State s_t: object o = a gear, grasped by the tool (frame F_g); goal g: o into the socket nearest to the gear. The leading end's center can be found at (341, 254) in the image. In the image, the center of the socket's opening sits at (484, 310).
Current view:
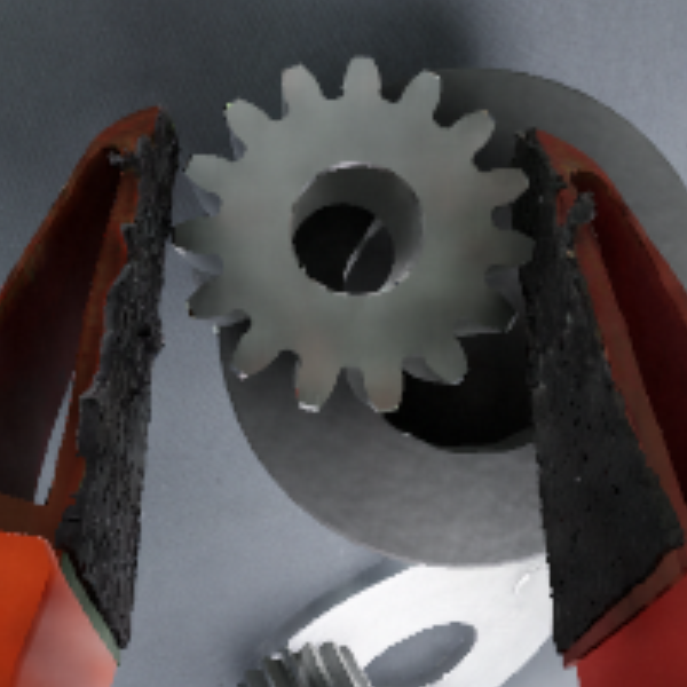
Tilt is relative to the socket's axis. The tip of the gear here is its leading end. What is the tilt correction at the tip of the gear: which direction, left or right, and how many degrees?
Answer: Right, 3°
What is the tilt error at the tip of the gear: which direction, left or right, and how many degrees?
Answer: Left, 3°
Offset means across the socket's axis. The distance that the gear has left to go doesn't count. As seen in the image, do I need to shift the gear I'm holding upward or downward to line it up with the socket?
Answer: downward
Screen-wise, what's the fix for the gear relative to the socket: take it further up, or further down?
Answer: Take it further down on the screen.
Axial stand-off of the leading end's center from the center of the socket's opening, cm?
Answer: Can't tell exactly when looking along the axis: probably 0.00 to 1.00 cm. A side view would settle it.
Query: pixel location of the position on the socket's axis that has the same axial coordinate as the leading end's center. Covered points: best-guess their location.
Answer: (489, 307)
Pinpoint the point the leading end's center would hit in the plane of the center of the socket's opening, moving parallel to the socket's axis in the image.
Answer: (341, 259)
